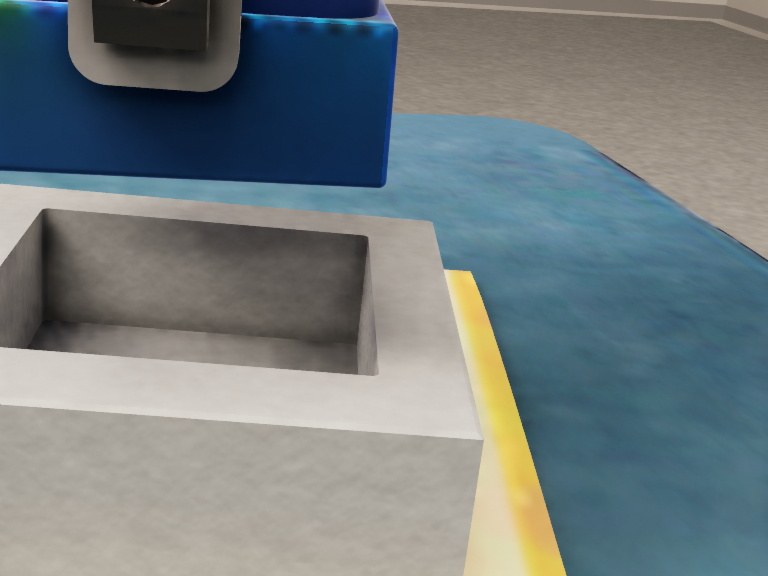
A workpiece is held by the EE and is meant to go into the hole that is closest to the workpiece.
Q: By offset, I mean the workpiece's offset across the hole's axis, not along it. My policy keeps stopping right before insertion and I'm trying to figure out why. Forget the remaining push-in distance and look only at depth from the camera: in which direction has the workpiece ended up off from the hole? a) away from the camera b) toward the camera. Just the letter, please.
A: b
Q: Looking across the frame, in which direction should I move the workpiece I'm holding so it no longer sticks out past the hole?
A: To the right.
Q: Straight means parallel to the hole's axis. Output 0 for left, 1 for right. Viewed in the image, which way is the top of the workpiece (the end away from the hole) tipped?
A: 0
